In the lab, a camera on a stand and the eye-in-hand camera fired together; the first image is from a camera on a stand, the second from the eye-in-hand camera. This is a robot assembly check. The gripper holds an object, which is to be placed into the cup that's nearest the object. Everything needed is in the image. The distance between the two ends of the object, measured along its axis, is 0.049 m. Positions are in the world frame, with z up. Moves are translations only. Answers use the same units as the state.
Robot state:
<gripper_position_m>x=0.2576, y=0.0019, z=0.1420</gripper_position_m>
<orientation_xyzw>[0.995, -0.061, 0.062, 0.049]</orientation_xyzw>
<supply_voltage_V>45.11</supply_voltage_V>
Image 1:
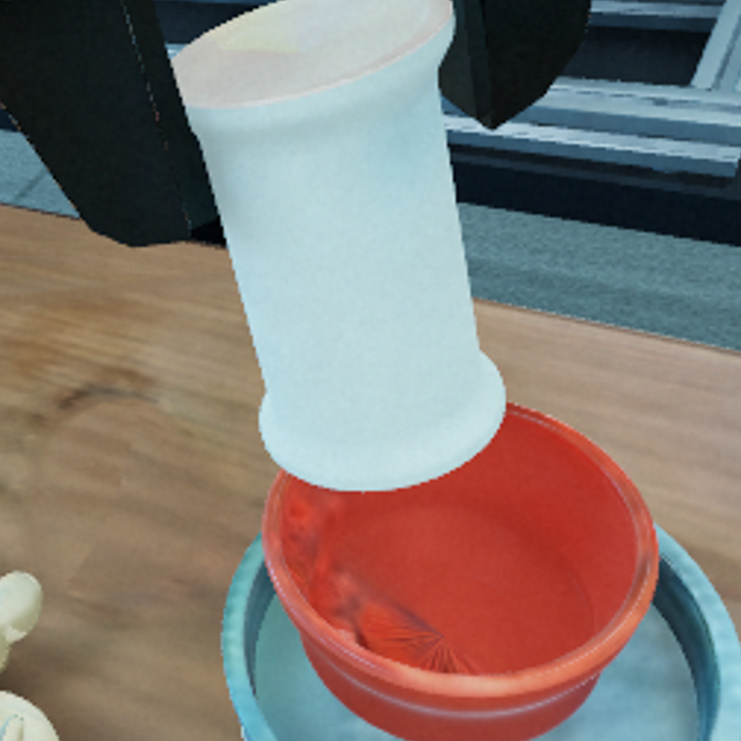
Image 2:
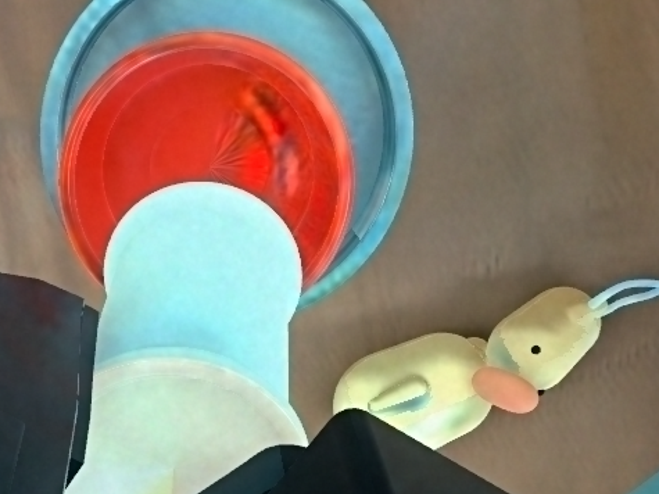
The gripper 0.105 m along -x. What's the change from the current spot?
x=-0.1050, y=0.0000, z=0.0000
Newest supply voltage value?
45.11 V
